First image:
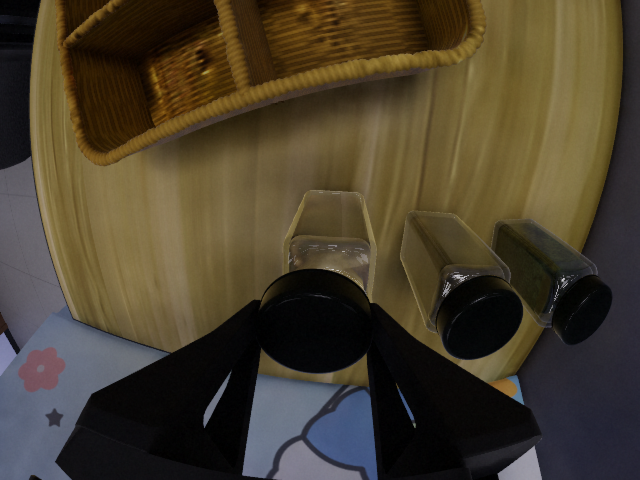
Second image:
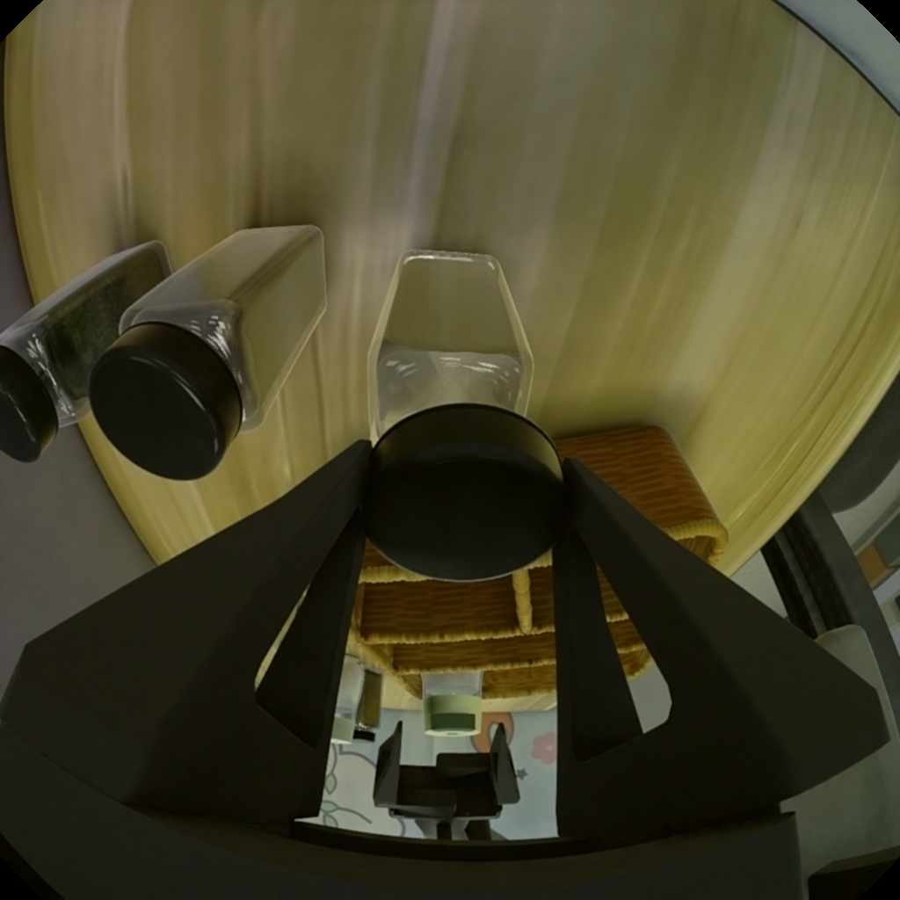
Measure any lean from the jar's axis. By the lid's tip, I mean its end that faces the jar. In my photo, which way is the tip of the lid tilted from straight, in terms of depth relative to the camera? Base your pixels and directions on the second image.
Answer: Away from the camera
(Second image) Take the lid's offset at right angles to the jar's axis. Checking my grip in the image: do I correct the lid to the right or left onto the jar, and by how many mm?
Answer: Left, 3.9 mm
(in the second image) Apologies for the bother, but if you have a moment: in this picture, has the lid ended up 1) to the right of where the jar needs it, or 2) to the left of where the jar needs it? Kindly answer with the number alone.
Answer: 1
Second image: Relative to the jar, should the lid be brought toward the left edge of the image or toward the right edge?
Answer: It should be brought toward the left edge.
